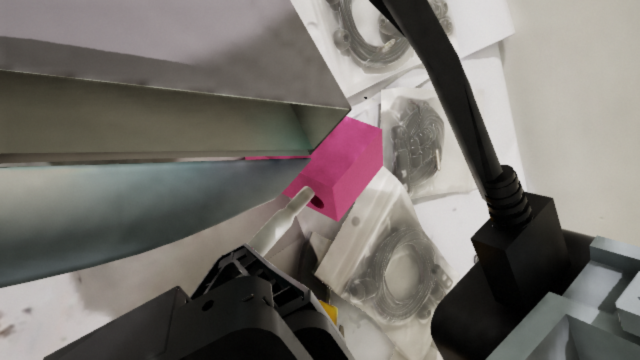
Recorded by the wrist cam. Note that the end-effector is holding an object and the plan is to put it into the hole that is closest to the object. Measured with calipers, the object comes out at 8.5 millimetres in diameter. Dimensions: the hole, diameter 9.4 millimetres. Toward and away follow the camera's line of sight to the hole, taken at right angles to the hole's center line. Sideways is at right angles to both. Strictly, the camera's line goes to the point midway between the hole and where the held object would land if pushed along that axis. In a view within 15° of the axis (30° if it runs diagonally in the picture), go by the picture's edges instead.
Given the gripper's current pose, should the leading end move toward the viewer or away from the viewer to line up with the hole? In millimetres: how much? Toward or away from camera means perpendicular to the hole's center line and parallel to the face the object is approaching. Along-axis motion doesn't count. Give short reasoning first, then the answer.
Leading end at (309, 190), hole at (316, 201)
Gap along the axis ≈ 2.6 mm
Pushed straight in, it lands at (313, 186)
Its miss has a component of 9.0 px toward the viewer
Scale that way ≈ 0.98 px/mm
Offset = 9.0 / 0.98 = 9.2 mm
Answer: 9.2 mm away

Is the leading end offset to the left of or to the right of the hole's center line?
left
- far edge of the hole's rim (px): (313, 204)
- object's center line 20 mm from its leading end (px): (281, 221)
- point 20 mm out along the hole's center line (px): (290, 231)
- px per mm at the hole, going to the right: 2.1
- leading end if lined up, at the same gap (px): (312, 205)
